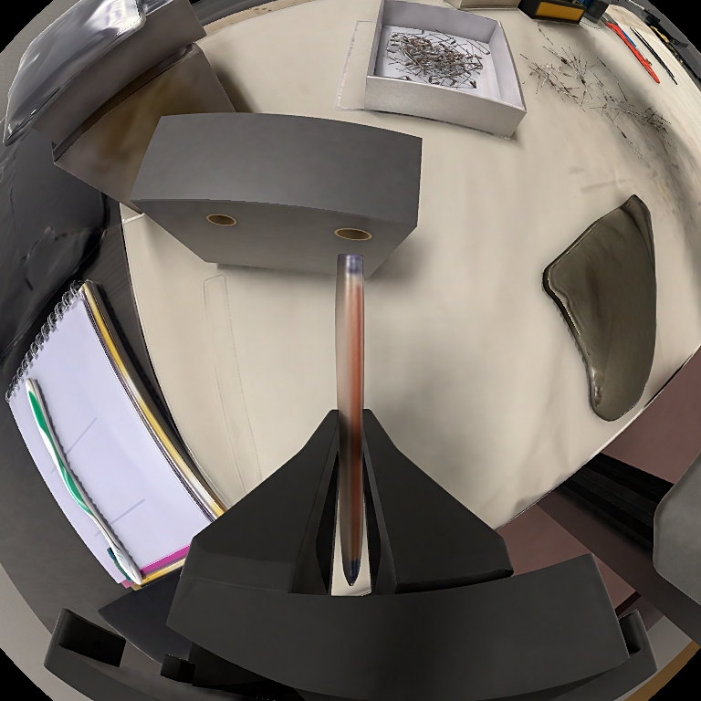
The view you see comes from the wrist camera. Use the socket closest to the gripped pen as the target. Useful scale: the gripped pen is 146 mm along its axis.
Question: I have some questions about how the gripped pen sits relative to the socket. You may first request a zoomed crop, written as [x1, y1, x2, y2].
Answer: [240, 180, 430, 370]
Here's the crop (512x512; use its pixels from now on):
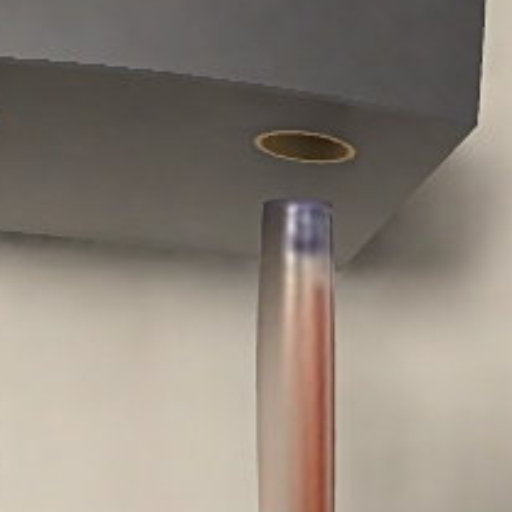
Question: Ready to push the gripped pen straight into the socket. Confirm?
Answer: No. Tilt the gripped pen's rear end 7° left and 5° closer to the camera, pivoting on its leading end. Move the gripped pen 1.5 mm closer to the camera. Then slide it straight in.
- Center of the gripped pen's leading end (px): (297, 204)
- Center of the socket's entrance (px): (304, 147)
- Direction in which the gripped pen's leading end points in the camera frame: [0.00, -1.00, -0.09]
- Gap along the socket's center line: 7.5 mm
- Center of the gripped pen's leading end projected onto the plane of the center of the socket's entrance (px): (303, 151)
